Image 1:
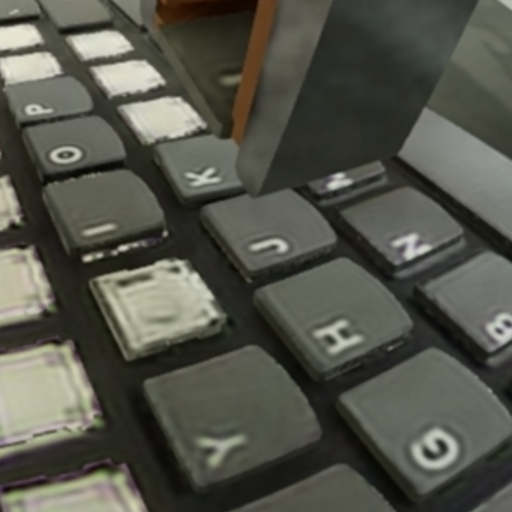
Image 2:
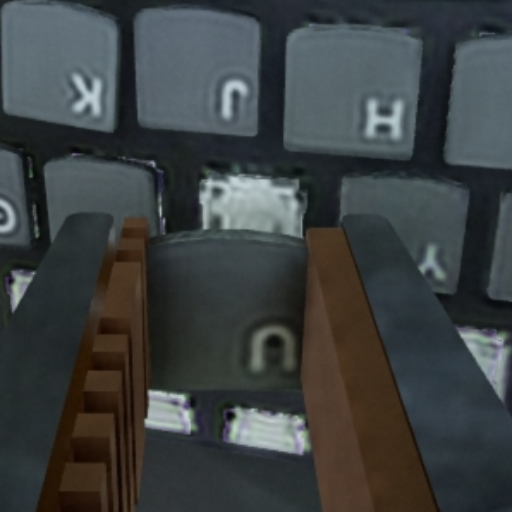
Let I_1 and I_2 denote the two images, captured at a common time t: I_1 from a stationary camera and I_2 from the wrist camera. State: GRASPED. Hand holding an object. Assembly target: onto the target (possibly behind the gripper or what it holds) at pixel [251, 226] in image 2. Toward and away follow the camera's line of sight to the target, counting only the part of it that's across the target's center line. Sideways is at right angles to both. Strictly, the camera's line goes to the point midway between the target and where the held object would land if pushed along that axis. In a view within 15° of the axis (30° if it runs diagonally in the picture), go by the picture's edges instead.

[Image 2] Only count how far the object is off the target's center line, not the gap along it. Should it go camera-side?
No.
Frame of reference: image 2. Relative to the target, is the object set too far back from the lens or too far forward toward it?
Too far forward toward the lens, 9 mm.
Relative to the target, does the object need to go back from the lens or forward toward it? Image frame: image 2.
Back from the lens, 9 mm.
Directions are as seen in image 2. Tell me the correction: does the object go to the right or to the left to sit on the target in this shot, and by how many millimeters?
To the left, 1 millimeter
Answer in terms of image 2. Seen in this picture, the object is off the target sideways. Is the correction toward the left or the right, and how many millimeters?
Toward the left, 1 mm
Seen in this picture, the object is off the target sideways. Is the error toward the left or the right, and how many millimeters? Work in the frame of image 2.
Toward the right, 1 mm
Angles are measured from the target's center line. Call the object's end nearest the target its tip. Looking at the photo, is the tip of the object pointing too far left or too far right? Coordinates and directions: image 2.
It's pointing too far left.
